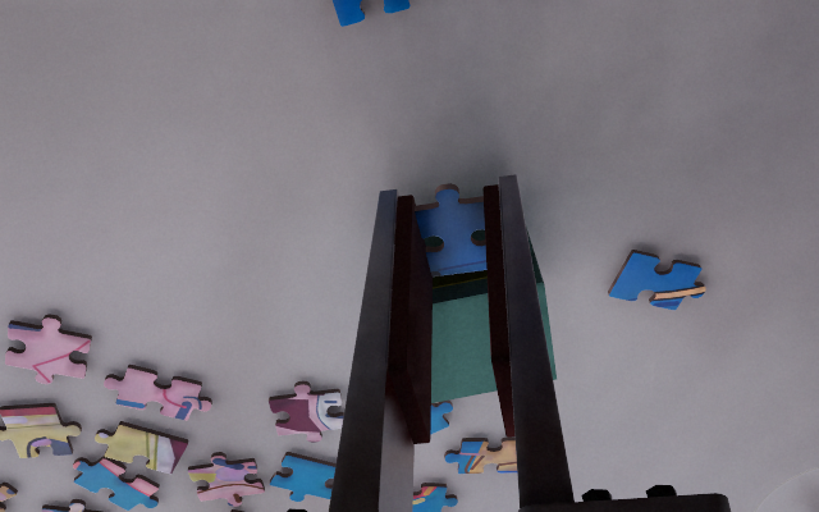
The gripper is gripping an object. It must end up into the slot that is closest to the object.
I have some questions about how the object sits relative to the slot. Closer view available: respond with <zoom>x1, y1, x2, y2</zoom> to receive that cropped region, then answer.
<zoom>390, 120, 650, 380</zoom>
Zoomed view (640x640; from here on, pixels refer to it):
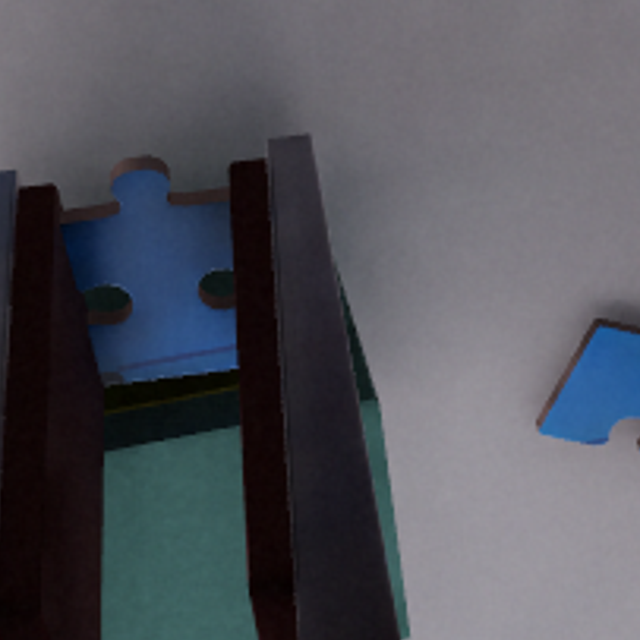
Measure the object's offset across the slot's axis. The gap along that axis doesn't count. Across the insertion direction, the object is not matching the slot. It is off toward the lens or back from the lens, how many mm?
Toward the lens, 4.6 mm.
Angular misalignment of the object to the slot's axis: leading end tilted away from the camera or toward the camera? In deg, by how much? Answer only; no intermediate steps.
11 degrees away
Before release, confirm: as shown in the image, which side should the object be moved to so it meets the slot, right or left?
Left
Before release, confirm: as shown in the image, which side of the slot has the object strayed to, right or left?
Right
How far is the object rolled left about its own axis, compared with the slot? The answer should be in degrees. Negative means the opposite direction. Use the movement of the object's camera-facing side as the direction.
6
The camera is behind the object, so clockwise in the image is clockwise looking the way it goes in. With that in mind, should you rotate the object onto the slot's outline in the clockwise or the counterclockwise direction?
Rotate it in the counterclockwise direction.
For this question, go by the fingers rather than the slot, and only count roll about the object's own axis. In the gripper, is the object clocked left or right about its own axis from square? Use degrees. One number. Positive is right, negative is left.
2
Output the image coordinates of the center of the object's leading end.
[182, 369]
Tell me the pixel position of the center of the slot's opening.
[176, 380]
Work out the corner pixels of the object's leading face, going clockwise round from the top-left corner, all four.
[95, 373], [269, 350], [271, 365], [95, 387]
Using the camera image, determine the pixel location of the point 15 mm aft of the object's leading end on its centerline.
[155, 250]
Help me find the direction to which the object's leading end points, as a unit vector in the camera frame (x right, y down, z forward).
[0.19, 0.64, 0.75]
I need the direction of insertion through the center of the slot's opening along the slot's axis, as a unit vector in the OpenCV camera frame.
[0.19, 0.78, 0.60]
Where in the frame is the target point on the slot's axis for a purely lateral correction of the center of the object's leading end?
[168, 337]
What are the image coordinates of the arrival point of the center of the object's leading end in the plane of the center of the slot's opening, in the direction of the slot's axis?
[191, 411]
